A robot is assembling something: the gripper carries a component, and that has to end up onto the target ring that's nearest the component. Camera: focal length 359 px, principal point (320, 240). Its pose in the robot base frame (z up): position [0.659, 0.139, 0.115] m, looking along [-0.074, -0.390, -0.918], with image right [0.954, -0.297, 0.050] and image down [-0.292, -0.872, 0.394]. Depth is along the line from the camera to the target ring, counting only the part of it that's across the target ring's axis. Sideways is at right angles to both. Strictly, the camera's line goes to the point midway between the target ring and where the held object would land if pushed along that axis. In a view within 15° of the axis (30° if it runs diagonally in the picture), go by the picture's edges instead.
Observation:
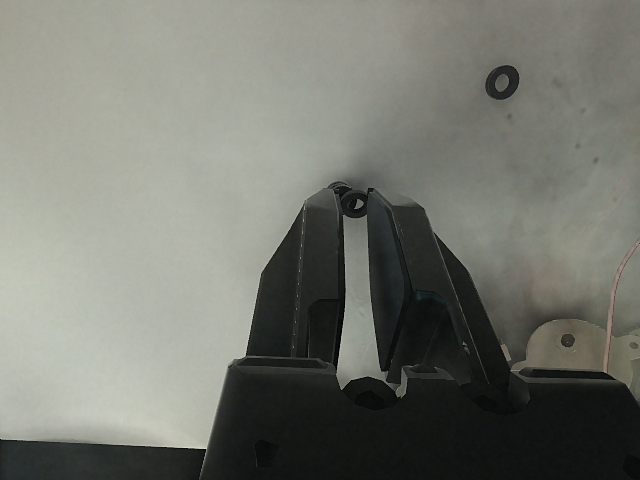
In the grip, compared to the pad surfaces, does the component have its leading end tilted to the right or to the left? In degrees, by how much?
Unclear from this view: somewhere between 24° left and 10° right. A closer look or another angle would help.
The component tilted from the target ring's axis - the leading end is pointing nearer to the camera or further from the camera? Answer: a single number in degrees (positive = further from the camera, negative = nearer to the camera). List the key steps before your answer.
Leading end at (355, 202)
10 mm back along its center line: (357, 222)
If it were straight, that would be at (360, 212)
The difference has a component of 7.9 px further from the camera
At about 3.29 px/mm, that's 7.9 / 3.29 = 2.4 mm
Its rear end leans asin(2.4 / 10) = 14° that way, so its leading end points nearer to the camera
Final answer: -14
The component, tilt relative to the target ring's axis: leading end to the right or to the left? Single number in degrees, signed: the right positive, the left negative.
11
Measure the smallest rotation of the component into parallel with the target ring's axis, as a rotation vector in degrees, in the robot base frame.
[-15, 9, 0]
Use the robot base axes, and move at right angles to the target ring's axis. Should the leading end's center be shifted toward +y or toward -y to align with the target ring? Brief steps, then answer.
Move to the right ≈ -3.6 mm, along [0.99, 0.11, 0.00]
Move further from the camera ≈ -1.0 mm, along [0.11, -0.99, 0.00]
y: -3.6 × 0.11 + -1.0 × -0.99 = 0.6 mm
Final answer: +y
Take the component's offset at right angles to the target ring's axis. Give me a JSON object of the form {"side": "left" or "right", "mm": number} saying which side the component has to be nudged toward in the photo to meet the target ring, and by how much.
{"side": "left", "mm": 3.6}
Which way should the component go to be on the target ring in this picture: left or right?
left
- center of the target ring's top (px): (342, 201)
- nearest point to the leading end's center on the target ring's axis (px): (343, 204)
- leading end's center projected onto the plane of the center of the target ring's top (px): (354, 199)
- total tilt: 18°
